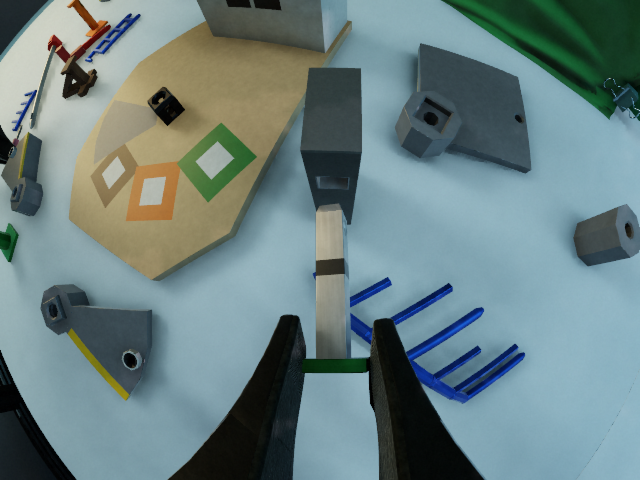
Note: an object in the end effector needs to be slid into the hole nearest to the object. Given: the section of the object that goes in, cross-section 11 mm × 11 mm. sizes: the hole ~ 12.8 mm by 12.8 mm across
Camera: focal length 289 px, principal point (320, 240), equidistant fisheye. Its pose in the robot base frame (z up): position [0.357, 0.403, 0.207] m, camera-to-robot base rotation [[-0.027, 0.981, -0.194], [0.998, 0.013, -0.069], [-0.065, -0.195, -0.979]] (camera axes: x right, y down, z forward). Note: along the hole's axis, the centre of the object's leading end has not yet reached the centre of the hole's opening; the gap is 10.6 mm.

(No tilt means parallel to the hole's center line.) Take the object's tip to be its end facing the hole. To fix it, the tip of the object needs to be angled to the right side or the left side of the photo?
It needs to be angled to the right side.
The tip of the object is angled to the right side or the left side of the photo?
It is angled to the left side.
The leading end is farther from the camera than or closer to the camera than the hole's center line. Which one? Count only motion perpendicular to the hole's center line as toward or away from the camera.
farther
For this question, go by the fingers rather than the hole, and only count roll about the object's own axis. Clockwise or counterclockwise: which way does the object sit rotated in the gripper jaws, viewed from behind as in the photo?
Counterclockwise
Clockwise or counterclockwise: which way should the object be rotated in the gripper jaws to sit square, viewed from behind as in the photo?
Clockwise
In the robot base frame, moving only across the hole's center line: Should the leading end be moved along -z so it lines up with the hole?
no
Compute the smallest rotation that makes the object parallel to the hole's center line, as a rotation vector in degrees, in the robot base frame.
[0, 11, -4]
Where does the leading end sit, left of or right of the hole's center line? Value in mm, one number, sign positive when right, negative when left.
0
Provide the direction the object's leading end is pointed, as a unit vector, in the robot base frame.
[-0.98, -0.05, -0.18]
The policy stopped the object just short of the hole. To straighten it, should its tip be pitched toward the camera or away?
Its tip should be pitched toward the camera.
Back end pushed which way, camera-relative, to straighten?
Away from the camera.
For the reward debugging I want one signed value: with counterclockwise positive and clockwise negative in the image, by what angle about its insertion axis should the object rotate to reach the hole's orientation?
-11°
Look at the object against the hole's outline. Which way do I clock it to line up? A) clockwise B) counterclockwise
A
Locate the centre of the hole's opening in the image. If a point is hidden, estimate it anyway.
(332, 183)
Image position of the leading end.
(331, 208)
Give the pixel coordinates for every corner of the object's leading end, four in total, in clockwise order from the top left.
(317, 205), (340, 202), (344, 212), (323, 214)
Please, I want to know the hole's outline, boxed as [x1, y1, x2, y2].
[316, 176, 348, 189]
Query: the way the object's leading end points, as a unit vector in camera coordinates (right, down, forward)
[-0.01, -0.93, 0.37]
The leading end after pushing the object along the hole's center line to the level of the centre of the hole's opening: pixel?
(332, 185)
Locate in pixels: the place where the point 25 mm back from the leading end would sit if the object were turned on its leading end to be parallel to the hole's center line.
(328, 268)
